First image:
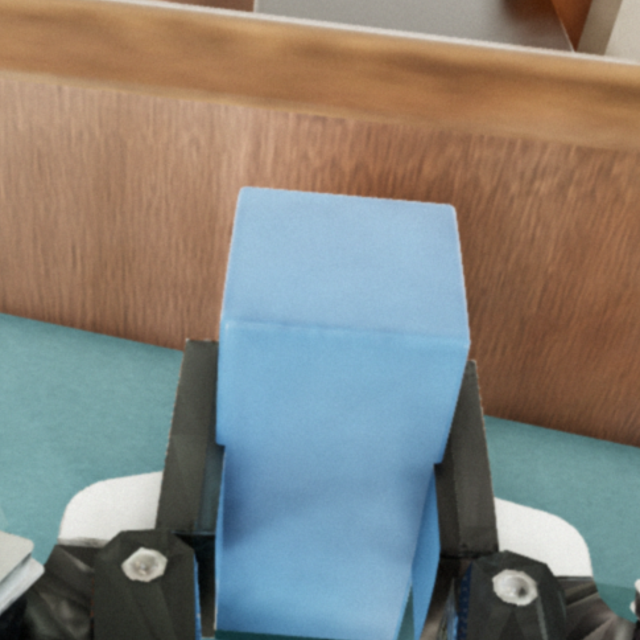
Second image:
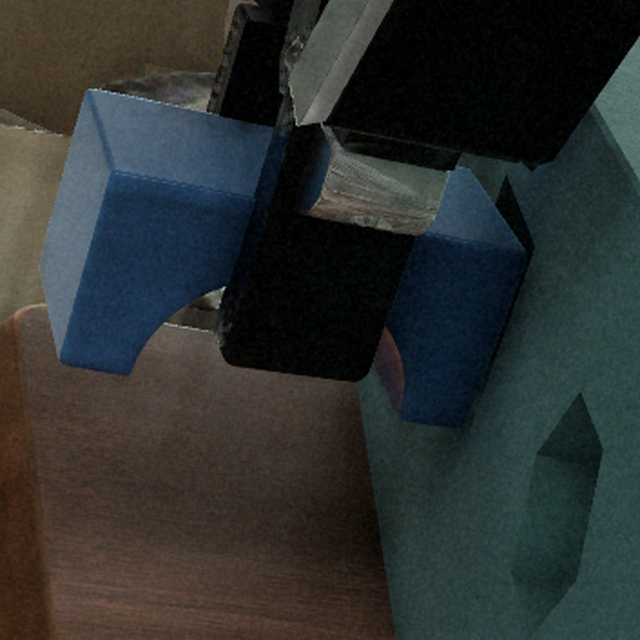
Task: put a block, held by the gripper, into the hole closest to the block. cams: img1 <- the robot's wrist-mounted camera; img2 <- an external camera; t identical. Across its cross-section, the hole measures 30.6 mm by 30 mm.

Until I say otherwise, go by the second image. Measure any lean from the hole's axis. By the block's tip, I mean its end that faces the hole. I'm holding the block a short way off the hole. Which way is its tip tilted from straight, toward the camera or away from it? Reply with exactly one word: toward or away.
away
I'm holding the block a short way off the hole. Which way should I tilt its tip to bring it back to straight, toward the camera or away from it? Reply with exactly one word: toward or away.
toward
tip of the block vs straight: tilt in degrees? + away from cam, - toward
+10°
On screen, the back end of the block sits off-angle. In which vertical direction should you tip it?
Up
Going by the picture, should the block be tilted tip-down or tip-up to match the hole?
tip-down
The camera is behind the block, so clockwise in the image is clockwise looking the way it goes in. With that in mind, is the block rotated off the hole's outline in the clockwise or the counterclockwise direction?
It's rotated off in the clockwise direction.
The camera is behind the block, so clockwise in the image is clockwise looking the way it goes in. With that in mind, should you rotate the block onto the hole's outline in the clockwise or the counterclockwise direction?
Rotate it in the counterclockwise direction.
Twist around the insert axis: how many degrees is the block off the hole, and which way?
2°, clockwise
